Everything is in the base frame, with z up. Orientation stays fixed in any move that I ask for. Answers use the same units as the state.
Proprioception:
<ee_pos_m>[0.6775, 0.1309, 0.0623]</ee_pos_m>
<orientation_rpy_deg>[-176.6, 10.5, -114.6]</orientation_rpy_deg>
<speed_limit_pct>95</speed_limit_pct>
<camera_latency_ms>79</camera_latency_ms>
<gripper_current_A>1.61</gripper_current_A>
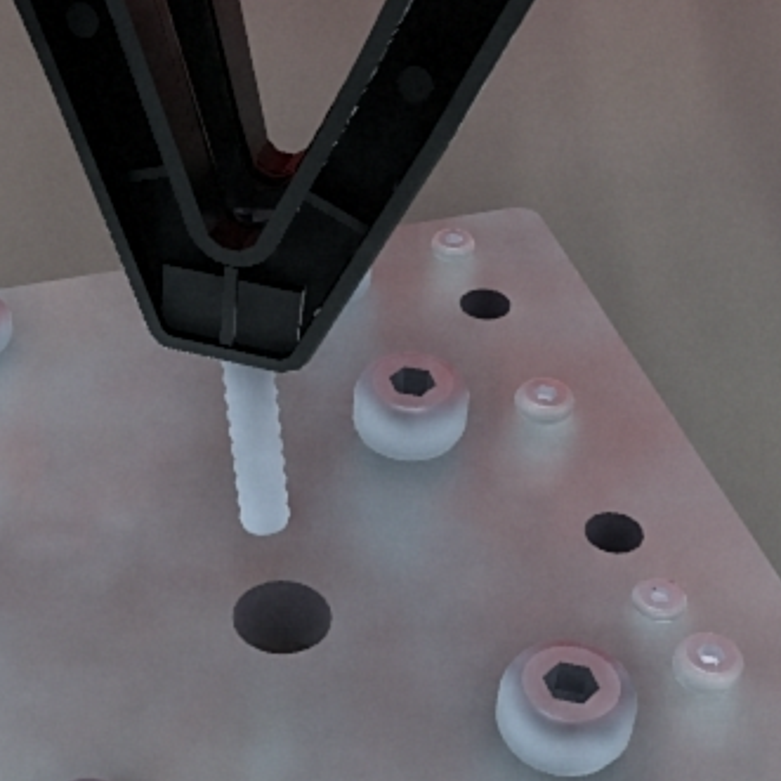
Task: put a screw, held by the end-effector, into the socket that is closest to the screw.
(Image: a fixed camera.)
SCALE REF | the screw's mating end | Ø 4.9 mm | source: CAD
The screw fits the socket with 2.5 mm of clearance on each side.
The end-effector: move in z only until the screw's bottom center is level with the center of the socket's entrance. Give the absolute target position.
[0.6775, 0.1309, 0.0538]
